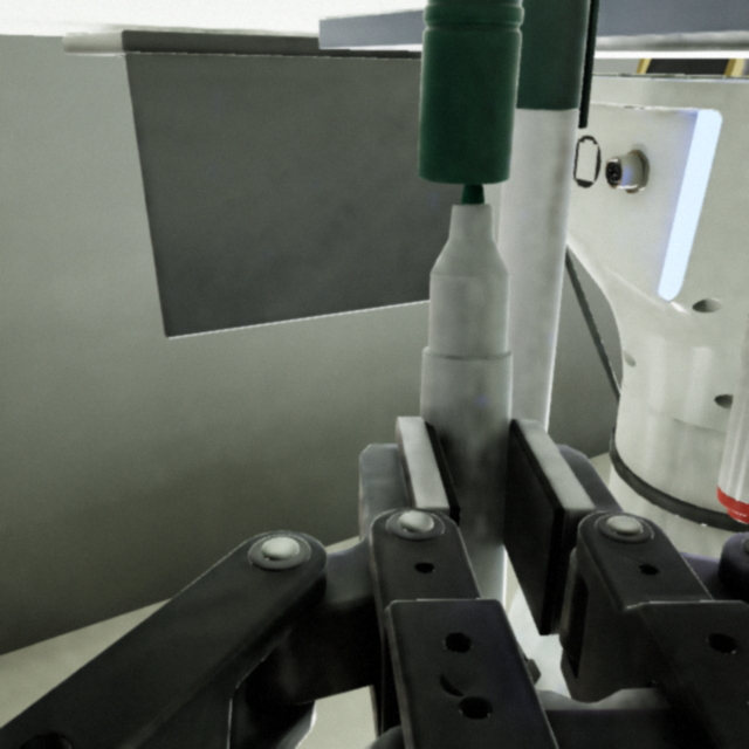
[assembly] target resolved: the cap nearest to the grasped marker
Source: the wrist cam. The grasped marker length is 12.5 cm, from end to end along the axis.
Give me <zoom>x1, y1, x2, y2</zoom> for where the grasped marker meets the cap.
<zoom>380, 110, 570, 300</zoom>
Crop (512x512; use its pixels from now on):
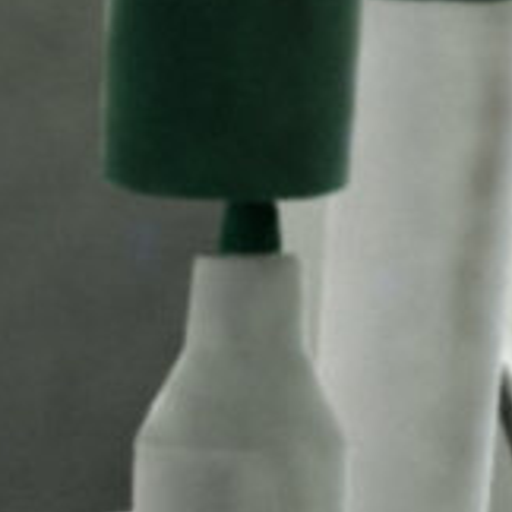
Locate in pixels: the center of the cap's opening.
(223, 183)
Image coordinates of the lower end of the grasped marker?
(251, 190)
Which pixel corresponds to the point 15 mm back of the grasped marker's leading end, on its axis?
(244, 424)
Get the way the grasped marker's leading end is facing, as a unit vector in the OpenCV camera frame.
[0.00, -0.98, -0.22]
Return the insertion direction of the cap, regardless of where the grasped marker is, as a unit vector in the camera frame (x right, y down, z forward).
[0.01, -0.94, -0.35]
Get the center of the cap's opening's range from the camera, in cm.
14.9 cm
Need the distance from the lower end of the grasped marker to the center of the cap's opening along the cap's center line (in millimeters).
0.5
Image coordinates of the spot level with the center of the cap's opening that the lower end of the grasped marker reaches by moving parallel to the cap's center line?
(251, 183)
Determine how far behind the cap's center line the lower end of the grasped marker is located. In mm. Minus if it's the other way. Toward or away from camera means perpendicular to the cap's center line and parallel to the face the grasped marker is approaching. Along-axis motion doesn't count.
0.3
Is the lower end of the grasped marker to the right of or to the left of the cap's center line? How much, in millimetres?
1.8 mm right
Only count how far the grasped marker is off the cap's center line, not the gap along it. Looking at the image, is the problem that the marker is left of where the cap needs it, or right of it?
It's right of it.
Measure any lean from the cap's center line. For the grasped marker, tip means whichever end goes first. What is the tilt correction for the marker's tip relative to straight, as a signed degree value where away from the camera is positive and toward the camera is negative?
-8°
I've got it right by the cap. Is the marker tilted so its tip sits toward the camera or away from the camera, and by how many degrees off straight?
Tip away from the camera, 8°
